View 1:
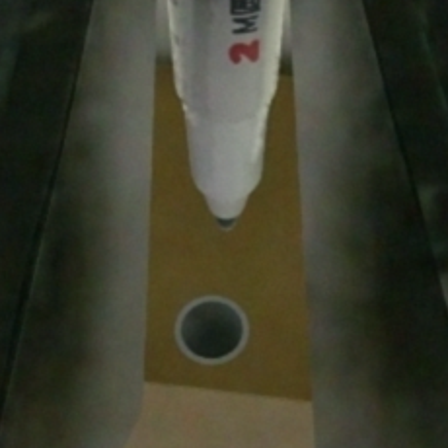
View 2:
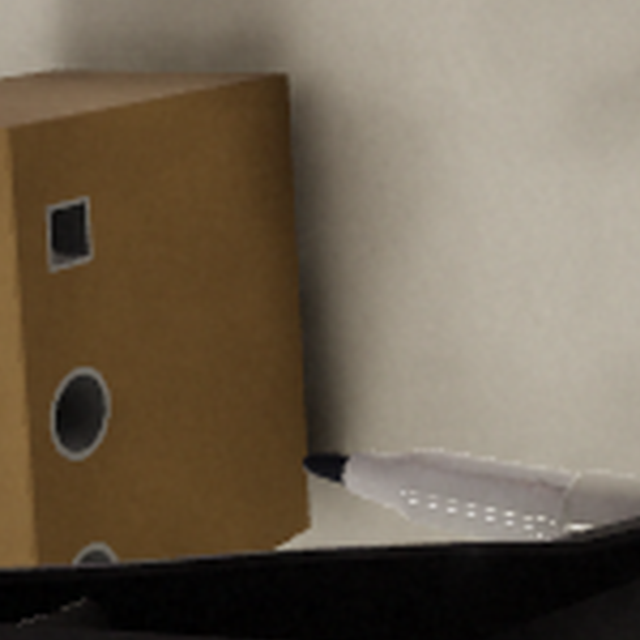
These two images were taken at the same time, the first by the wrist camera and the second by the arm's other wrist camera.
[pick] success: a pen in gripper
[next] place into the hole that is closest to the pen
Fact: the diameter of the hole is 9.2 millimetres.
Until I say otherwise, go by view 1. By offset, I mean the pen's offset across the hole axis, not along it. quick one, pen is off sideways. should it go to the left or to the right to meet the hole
to the left

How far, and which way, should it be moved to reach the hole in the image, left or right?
3 mm left

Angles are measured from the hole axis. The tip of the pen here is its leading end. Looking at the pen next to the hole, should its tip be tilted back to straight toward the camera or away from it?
Its tip should be tilted back toward the camera.
